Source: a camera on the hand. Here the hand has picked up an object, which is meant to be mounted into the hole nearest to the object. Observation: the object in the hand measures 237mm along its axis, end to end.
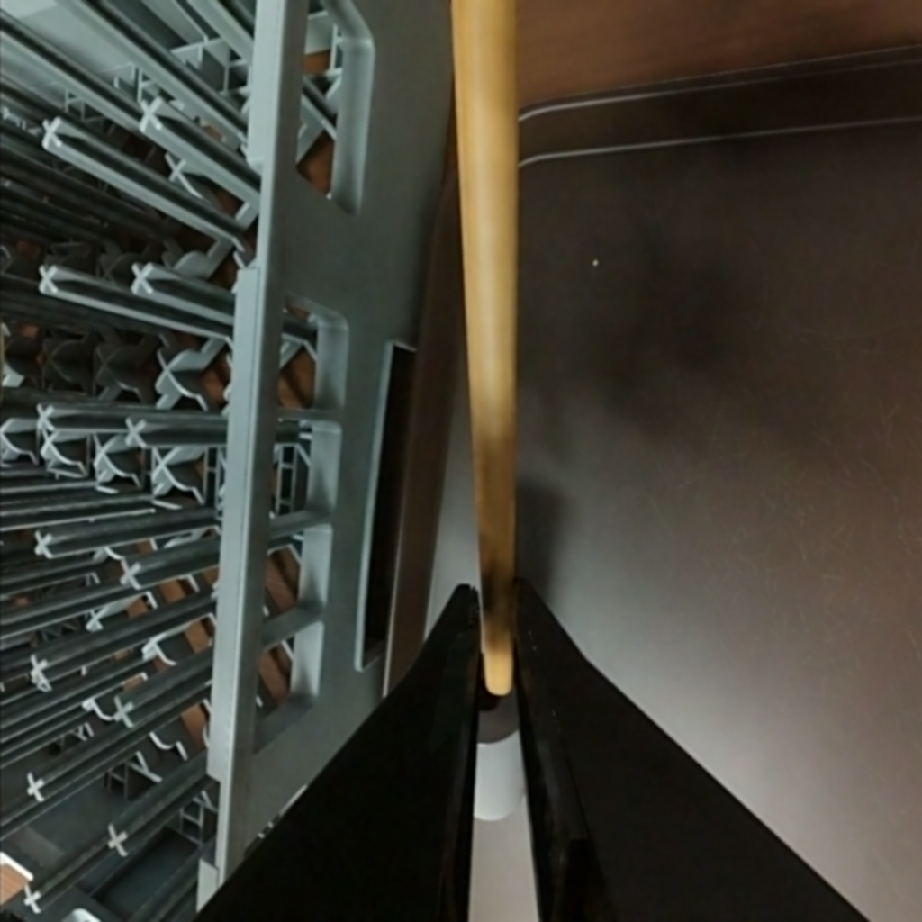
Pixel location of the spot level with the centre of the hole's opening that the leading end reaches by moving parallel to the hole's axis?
x=499, y=704

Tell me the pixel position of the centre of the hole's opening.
x=483, y=694

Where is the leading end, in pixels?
x=499, y=683

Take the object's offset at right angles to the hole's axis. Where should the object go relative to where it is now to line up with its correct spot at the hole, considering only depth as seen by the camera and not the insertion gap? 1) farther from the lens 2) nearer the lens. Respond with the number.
1

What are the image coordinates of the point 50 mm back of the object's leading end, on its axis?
x=496, y=551

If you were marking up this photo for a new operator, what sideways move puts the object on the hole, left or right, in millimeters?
Left, 4.6 mm

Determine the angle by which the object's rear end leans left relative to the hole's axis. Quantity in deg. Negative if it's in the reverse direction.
0
